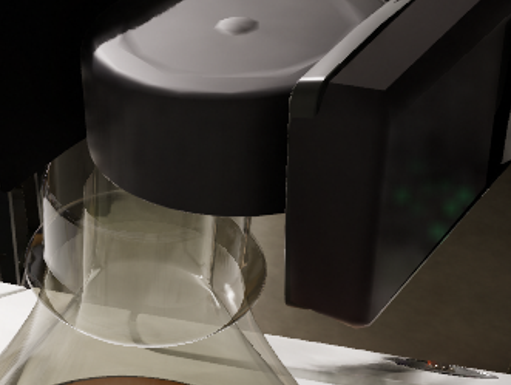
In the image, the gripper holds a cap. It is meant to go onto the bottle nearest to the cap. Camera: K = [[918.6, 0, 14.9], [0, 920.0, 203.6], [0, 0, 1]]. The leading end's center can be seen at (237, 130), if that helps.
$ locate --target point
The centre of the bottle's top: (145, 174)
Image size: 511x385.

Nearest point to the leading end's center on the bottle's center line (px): (147, 94)
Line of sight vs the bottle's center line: 57 deg
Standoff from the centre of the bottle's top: 10 mm

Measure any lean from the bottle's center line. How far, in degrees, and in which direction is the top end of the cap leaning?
4° to the left
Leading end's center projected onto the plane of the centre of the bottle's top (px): (229, 214)

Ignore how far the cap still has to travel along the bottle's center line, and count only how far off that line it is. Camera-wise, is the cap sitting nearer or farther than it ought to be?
nearer

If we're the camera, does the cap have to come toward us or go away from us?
away from us
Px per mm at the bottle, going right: 8.7
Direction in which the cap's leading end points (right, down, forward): [0.14, 0.82, 0.56]
